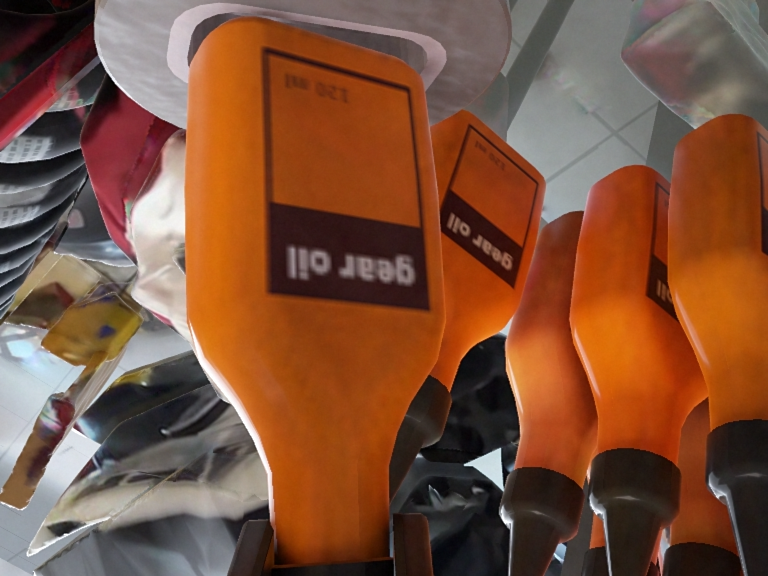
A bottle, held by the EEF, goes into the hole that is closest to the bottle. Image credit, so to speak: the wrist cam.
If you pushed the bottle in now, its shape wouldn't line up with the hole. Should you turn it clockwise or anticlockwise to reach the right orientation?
Turn it anticlockwise.
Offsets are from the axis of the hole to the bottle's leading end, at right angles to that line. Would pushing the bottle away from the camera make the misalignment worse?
No
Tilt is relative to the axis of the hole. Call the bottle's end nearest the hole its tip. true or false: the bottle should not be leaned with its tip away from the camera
true
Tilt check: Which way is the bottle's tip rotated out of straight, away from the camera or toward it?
The tip is rotated 3° away from the camera.
